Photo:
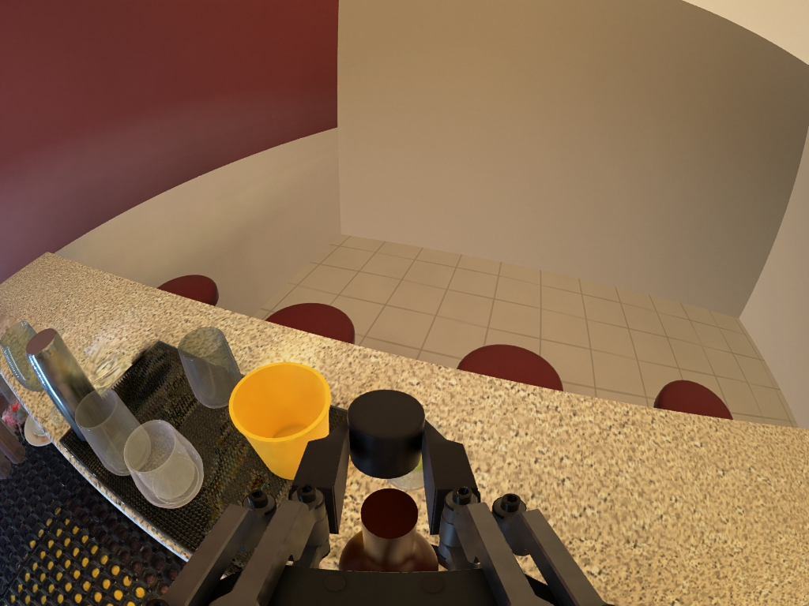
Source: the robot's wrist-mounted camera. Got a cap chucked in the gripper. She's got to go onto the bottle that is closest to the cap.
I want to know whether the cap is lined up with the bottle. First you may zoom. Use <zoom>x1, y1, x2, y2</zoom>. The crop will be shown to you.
<zoom>310, 390, 500, 580</zoom>
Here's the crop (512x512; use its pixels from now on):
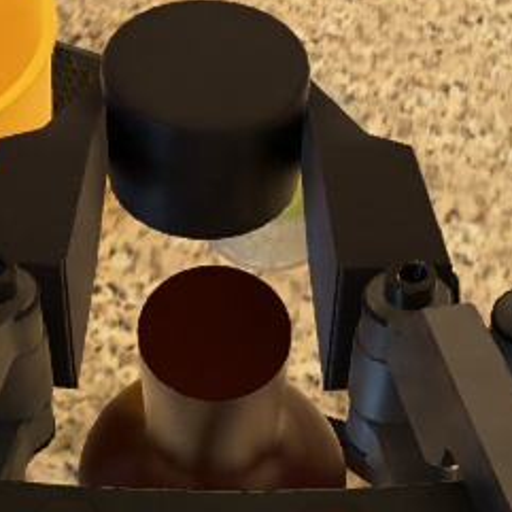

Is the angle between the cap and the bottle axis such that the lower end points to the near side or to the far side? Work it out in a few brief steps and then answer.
Lower end at x=203, y=168
20 mm back along its center line: x=205, y=76
If it were straight, that would be at x=203, y=97
The difference has a component of 22.5 px to the far side
At about 5.36 px/mm, that's 22.5 / 5.36 = 4.2 mm
Its top leans asin(4.2 / 20) = 12° that way, so its lower end points to the near side
So: near side

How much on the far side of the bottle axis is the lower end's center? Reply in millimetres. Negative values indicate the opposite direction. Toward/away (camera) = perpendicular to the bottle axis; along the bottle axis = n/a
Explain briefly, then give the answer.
Lower end at x=203, y=168, bottle at x=214, y=329
Gap along the axis ≈ 33.5 mm
Pushed straight on, it lands at x=204, y=259
Its miss has a component of 70.1 px to the far side
Scale that way ≈ 4.75 px/mm
Offset = 70.1 / 4.75 = 14.8 mm
So: 14.8
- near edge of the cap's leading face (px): x=203, y=240
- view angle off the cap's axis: 44 degrees
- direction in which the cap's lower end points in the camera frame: [-0.04, 0.92, 0.38]
